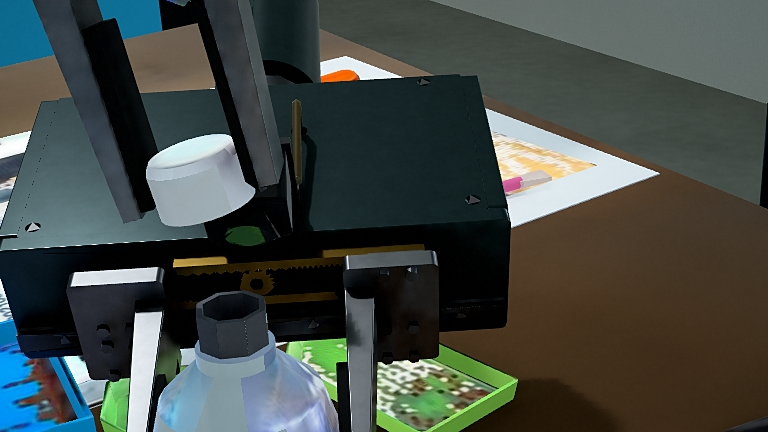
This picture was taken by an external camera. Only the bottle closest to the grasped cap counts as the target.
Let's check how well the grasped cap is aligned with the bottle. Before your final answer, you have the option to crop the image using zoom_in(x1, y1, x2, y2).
zoom_in(20, 120, 300, 400)
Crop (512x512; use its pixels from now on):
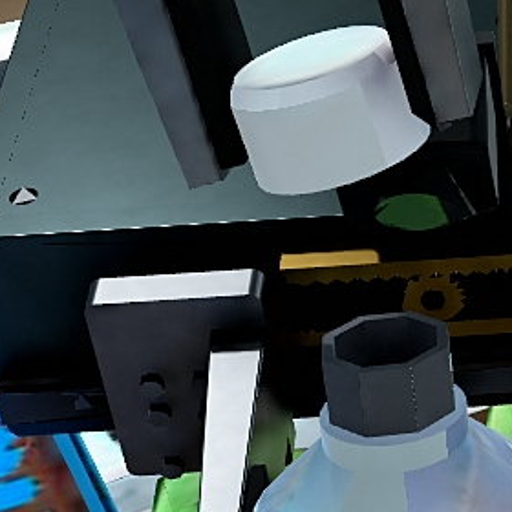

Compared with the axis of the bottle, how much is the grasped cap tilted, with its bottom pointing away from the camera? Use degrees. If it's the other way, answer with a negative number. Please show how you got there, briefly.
If it were straight, the grasped cap would be seen about 68° from end-on
It's seen about 72° from end-on
Its tail end leans 72 - 68 = 4° away from the camera, so its bottom points towards the camera
Answer: -4

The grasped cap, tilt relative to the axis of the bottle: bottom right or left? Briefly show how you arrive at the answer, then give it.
Bottom at [344, 154]
10 mm back along its center line: [318, 79]
If it were straight, that would be at [334, 77]
The difference has a component of 16.6 px left
At about 8.4 px/mm, that's 16.6 / 8.4 = 2.0 mm
Its tail end leans asin(2.0 / 10) = 12° that way, so its bottom points right
Answer: Right

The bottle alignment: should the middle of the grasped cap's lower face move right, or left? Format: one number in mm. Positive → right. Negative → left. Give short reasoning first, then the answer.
Bottom at [344, 154], bottle at [385, 341]
Gap along the axis ≈ 26.7 mm
Pushed straight on, it lands at [367, 347]
Its miss has a component of 17.8 px left
Scale that way ≈ 7.93 px/mm
Offset = 17.8 / 7.93 = 2.2 mm
Answer: 2.2

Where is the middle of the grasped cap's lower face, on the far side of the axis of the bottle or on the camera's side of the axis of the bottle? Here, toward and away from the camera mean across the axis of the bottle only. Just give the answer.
Camera's side
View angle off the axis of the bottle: 63°
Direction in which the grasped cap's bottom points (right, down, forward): [0.26, 0.89, 0.37]
